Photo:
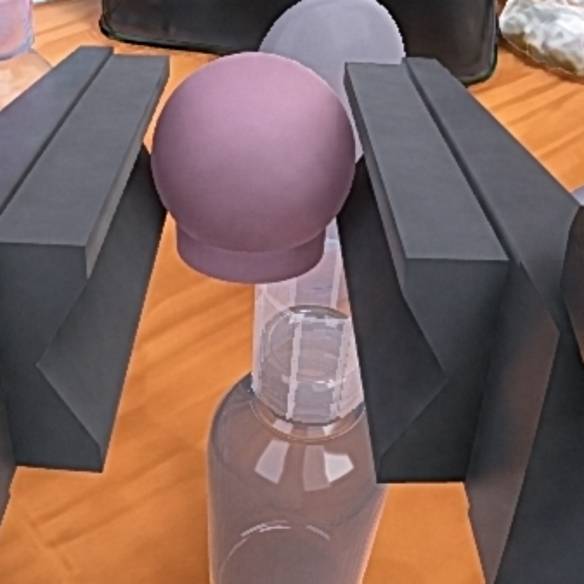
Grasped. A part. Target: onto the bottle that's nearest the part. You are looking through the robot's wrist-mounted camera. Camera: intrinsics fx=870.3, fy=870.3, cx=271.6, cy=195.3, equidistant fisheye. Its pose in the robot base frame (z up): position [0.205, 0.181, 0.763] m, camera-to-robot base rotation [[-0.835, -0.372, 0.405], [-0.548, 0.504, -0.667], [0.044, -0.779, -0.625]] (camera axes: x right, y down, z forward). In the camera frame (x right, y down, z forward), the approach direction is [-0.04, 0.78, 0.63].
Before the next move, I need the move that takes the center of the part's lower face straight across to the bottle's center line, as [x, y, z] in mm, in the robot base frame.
[-8.1, -5.4, 0.0]
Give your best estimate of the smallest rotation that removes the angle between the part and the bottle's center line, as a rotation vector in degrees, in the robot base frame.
[-11, -7, 0]
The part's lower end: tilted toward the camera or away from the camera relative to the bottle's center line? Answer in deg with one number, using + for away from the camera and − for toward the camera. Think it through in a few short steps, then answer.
If it were straight, the part would be seen about 48° from end-on
It's seen about 61° from end-on
Its upper end leans 61 - 48 = 13° away from the camera, so its lower end points toward the camera
=> -13
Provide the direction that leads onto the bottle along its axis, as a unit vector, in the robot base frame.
[0.00, 0.00, -1.00]
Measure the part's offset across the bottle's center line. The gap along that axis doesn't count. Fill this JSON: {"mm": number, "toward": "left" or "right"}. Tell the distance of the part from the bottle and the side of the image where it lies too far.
{"mm": 9.7, "toward": "left"}
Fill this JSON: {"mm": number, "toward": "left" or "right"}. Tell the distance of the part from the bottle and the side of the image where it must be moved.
{"mm": 9.7, "toward": "right"}
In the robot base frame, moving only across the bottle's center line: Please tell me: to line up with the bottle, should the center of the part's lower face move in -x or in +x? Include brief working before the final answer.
Move right ≈ 9.7 mm, along [-0.87, -0.49, 0.00]
Move away from the camera ≈ 0.7 mm, along [0.49, -0.87, 0.00]
x: 9.7 × -0.87 + 0.7 × 0.49 = -8.1 mm
=> -x
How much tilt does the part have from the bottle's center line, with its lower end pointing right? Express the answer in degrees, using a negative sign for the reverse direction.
1
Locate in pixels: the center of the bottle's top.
(321, 278)
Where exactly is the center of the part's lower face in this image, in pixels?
(250, 246)
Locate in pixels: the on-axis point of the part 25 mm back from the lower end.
(256, 62)
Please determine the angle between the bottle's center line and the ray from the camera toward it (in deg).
46°
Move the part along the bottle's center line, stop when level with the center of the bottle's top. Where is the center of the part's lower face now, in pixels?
(249, 276)
